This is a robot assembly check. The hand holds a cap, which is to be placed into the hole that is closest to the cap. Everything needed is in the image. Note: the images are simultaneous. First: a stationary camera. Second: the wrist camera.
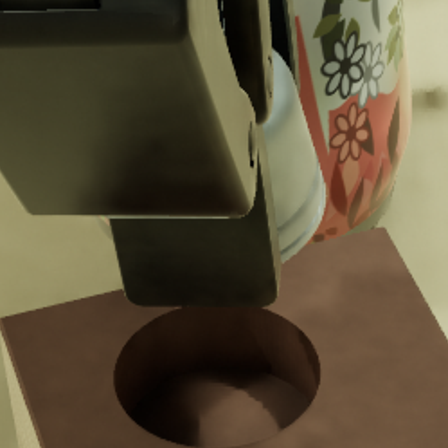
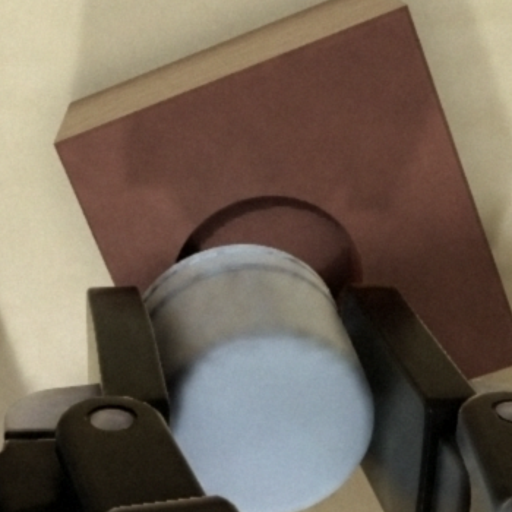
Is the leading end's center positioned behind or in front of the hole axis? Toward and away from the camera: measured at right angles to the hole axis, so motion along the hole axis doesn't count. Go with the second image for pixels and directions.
in front
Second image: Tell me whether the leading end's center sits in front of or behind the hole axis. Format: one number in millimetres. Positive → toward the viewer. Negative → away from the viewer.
3.1
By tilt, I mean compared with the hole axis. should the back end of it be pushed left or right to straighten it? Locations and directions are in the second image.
left
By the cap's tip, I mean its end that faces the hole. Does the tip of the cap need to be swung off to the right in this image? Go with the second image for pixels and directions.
Yes.
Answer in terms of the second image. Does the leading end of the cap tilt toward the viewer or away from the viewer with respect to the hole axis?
toward
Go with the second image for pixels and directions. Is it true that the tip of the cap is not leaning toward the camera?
No
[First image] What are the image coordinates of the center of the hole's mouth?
[217, 372]
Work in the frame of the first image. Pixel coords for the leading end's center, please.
[223, 206]
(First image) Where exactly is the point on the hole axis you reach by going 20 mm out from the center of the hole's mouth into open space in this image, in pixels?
[209, 275]
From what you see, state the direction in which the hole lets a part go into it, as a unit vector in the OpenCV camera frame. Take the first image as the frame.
[-0.01, 0.74, 0.68]
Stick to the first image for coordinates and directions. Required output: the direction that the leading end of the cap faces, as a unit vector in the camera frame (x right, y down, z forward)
[0.10, 0.65, 0.75]
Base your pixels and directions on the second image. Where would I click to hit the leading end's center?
[231, 337]
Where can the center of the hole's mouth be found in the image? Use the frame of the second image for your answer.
[266, 285]
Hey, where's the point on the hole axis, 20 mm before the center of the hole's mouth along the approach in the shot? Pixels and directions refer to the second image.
[276, 331]
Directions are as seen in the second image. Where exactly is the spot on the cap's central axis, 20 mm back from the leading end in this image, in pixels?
[256, 411]
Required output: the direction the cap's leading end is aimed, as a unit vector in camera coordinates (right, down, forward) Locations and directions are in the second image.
[-0.03, -0.39, 0.92]
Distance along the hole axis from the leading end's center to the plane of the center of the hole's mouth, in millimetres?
27.1 mm
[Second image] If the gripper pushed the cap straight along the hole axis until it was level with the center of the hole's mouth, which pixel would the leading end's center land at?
[223, 275]
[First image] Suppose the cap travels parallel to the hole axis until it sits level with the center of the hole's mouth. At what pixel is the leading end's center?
[233, 340]
